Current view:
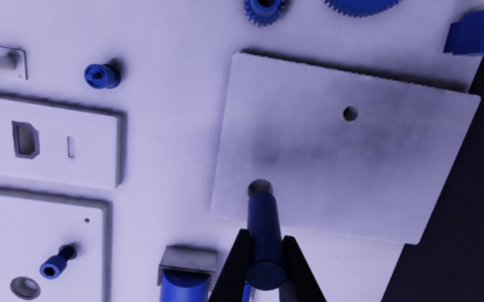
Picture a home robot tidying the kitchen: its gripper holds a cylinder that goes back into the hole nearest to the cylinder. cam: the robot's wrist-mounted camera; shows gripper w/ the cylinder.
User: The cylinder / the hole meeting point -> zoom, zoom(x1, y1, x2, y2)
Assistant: zoom(160, 140, 310, 290)
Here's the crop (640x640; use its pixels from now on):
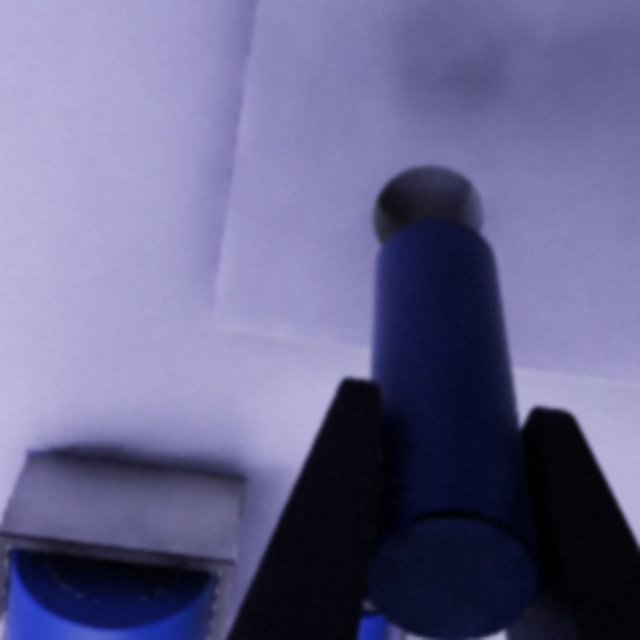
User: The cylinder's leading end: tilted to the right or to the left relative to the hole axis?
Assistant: Right
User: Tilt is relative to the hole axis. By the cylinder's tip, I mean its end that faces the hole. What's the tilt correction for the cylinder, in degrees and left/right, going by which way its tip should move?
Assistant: 4° left
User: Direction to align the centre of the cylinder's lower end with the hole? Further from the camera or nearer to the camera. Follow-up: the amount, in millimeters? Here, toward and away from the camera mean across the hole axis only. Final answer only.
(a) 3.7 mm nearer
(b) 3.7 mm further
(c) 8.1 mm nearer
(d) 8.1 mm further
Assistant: b
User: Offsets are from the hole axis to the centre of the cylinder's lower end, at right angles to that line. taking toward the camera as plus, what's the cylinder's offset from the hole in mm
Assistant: +3.7 mm
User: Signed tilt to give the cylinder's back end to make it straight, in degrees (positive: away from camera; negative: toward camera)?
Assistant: -4°
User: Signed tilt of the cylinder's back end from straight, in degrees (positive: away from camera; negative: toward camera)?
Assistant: +4°
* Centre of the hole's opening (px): (428, 216)
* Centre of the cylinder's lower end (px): (435, 268)
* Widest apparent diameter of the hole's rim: 110 px
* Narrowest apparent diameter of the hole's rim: 98 px
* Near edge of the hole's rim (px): (418, 166)
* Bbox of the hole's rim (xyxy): [373, 167, 483, 265]
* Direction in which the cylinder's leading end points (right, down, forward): [0.04, -0.37, 0.93]
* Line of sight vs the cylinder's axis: 34 degrees
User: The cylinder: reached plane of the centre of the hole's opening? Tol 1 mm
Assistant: No
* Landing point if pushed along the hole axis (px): (421, 196)
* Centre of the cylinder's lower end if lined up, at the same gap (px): (444, 292)
